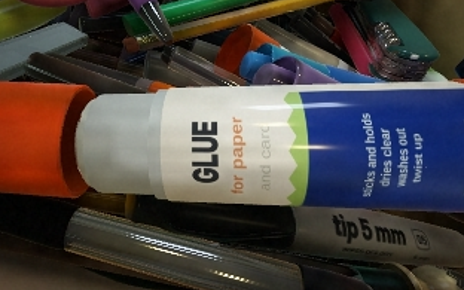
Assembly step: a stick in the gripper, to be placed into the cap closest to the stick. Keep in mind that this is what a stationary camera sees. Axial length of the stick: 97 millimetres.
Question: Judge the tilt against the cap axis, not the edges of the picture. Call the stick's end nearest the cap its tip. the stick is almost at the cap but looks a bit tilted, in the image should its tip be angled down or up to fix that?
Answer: its tip should be angled up.

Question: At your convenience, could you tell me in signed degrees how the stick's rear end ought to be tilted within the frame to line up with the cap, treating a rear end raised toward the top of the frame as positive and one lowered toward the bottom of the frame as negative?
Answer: -3°

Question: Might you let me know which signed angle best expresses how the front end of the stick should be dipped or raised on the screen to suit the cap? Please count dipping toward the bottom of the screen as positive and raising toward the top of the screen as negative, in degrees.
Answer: -3°

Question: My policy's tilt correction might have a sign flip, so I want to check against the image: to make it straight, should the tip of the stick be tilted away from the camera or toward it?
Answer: The tip should be tilted toward the camera.

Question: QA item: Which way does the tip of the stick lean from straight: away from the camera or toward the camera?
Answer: The tip leans 7° away from the camera.

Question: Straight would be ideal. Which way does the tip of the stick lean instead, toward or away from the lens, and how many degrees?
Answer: Away from the lens, 7°
